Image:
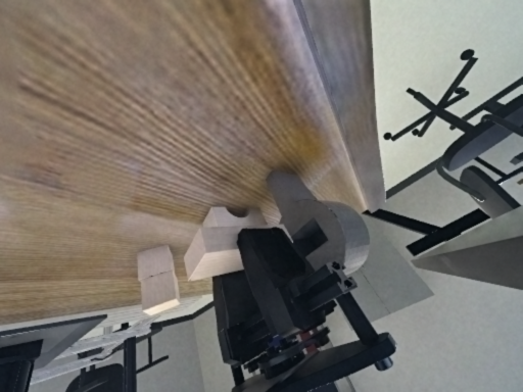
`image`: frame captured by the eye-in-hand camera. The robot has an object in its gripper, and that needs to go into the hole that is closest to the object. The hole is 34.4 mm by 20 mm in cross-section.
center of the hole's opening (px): [305, 240]
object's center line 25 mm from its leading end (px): [248, 248]
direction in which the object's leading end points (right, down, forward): [0.77, 0.06, 0.63]
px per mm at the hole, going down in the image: 1.3
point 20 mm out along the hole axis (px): [288, 242]
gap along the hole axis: 26.4 mm
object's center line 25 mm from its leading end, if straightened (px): [248, 248]
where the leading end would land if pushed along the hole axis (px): [300, 241]
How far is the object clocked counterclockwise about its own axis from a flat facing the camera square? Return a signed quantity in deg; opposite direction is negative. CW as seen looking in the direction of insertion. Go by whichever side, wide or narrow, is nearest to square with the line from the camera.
27
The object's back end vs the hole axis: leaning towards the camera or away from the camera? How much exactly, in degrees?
0 degrees
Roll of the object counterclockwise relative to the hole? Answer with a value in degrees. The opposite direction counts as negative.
3
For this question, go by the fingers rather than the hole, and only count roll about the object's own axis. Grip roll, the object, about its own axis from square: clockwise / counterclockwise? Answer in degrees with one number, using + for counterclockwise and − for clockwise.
1
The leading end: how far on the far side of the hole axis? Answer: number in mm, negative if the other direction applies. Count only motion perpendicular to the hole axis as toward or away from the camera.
5.0
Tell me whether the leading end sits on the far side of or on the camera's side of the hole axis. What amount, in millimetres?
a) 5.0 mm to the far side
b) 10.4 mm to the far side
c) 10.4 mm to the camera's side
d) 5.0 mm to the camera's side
a
